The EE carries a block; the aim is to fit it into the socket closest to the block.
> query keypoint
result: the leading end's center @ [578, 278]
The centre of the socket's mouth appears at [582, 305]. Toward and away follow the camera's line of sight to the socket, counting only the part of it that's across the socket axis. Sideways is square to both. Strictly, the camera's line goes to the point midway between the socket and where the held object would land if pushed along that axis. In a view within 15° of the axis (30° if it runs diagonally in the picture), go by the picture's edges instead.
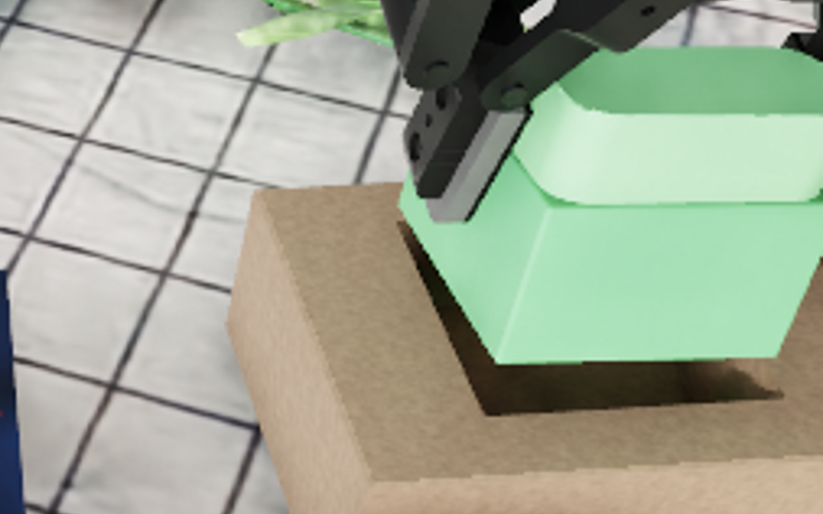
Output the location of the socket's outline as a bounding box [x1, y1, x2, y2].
[395, 206, 786, 416]

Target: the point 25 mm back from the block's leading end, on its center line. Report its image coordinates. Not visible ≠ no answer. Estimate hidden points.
[614, 179]

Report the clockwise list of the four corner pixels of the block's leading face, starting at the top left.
[396, 205], [652, 201], [778, 358], [495, 364]

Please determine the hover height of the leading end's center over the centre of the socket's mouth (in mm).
13

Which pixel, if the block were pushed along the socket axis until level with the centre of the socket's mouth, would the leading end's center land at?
[562, 321]

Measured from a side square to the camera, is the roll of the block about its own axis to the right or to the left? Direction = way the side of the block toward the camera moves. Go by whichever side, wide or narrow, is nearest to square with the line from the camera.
right

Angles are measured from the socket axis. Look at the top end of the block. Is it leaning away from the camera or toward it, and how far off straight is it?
Away from the camera, 7 degrees

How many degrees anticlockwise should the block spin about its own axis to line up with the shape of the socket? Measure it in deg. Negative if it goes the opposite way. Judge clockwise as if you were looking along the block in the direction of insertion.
-1

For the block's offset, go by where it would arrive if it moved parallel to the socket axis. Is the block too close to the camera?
Yes.
